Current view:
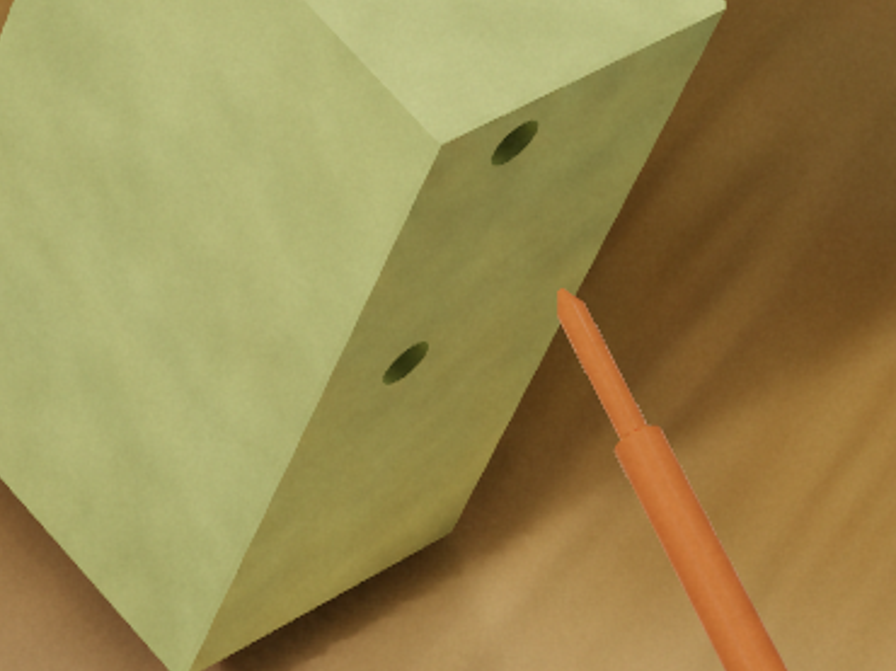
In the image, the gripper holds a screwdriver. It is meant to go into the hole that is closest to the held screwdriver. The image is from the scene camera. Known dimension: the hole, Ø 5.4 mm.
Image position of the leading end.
x=560, y=290
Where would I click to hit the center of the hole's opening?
x=514, y=143
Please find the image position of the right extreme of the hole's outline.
x=537, y=121
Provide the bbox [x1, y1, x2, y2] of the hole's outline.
[490, 120, 538, 166]
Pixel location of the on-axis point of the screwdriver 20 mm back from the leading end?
x=662, y=490
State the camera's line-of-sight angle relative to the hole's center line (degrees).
70°
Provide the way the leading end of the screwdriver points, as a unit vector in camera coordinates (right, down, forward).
[-0.44, -0.83, 0.33]
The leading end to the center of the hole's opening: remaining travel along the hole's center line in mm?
11.4 mm
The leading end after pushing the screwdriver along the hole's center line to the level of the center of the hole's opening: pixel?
x=474, y=198
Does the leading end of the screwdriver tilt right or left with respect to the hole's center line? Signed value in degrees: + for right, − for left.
15
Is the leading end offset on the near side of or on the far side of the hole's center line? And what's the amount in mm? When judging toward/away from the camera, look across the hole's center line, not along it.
Far side, 3.3 mm
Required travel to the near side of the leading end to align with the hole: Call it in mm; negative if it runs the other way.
3.3
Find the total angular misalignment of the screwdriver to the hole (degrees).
15°
